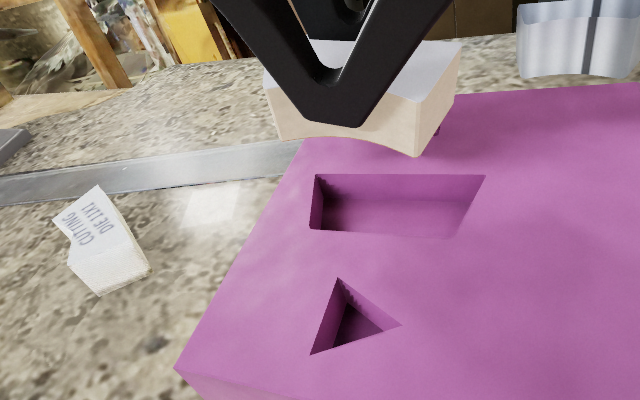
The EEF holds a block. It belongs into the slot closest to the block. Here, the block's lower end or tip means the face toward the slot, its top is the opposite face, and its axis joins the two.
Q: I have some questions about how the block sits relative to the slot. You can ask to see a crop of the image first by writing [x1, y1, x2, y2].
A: [220, 0, 610, 390]
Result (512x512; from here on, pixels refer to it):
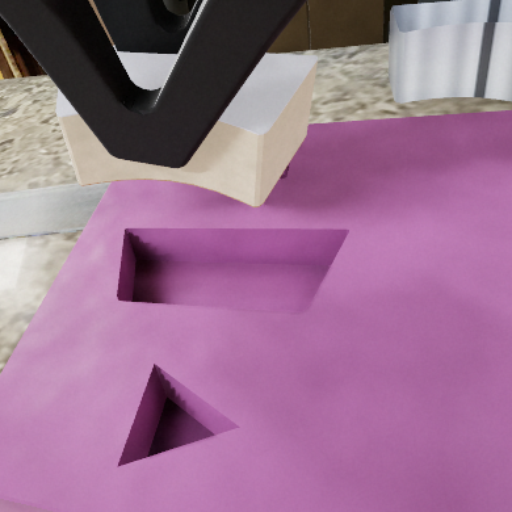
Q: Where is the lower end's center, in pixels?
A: (177, 158)
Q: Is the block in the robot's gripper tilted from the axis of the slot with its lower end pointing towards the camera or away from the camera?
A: Away
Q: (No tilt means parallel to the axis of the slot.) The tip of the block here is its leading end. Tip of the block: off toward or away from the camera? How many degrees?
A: Away, 14°
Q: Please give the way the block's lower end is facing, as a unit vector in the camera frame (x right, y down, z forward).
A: [0.14, 0.57, 0.81]
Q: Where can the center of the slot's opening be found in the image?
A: (217, 264)
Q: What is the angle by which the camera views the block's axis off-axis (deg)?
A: 46°
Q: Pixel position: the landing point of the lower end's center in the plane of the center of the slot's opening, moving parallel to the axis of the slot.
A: (197, 241)
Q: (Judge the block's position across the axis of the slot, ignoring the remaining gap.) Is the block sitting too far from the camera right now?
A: Yes
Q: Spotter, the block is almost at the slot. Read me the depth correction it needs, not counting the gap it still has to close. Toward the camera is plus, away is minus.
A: +9.2 mm
